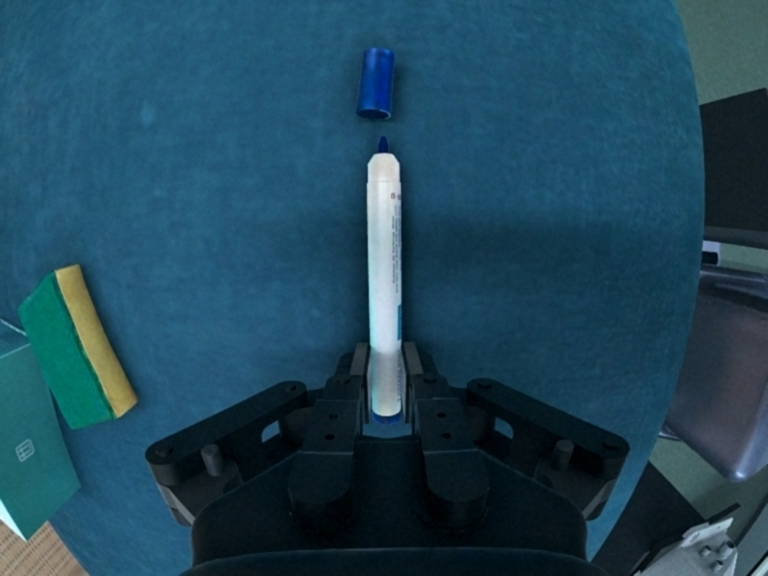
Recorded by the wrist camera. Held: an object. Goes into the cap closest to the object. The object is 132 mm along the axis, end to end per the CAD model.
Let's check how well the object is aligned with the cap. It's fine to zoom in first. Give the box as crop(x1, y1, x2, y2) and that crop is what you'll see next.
crop(330, 70, 450, 190)
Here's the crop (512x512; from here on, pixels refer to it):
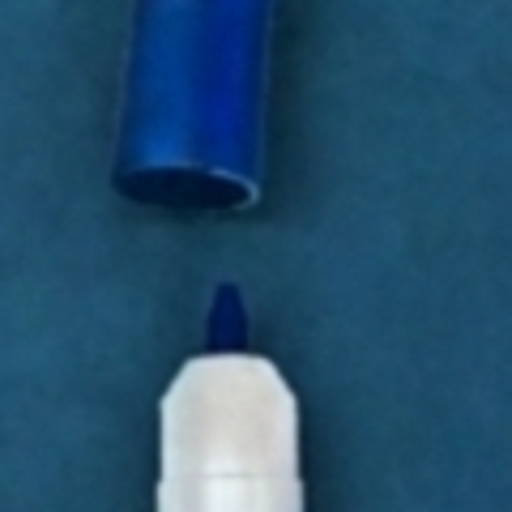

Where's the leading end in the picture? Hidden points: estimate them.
[227, 285]

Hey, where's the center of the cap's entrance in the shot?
[183, 190]

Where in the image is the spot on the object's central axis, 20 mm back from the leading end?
[229, 481]

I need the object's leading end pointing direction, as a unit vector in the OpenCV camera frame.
[-0.01, -0.98, -0.21]

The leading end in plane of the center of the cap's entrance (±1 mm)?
No

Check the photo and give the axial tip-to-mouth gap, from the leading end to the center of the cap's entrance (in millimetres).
10.0 mm

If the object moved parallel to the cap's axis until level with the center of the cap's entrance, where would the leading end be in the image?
[235, 192]

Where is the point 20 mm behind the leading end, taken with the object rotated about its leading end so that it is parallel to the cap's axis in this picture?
[210, 480]

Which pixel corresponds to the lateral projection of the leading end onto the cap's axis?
[175, 283]

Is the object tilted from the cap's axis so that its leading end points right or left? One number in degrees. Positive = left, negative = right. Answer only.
+5.4
